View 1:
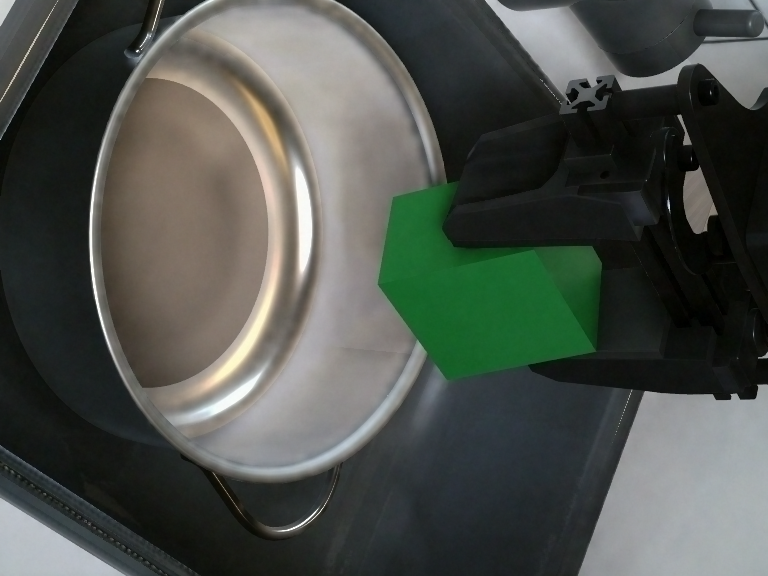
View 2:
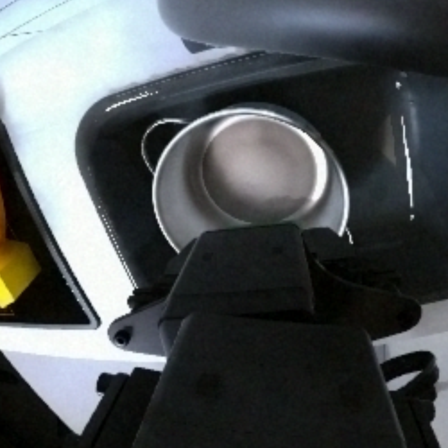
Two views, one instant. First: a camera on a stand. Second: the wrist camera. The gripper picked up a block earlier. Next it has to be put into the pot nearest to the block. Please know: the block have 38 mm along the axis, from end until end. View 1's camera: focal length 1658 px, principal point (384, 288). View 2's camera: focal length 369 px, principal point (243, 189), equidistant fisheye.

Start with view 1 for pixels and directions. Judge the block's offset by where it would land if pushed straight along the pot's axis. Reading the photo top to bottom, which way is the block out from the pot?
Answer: Toward the bottom
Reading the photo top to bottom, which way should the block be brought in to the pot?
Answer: Toward the top
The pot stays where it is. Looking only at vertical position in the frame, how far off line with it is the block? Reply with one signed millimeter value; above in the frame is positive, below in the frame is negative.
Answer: -12.0 mm
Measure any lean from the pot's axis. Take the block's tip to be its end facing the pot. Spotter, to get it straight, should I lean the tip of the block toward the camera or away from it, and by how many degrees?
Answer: Away from the camera, 17.0°
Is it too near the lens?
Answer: No
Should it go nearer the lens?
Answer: Yes
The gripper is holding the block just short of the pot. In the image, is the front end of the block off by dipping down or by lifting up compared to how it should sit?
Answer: down
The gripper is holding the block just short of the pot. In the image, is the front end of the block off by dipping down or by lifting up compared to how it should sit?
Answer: down
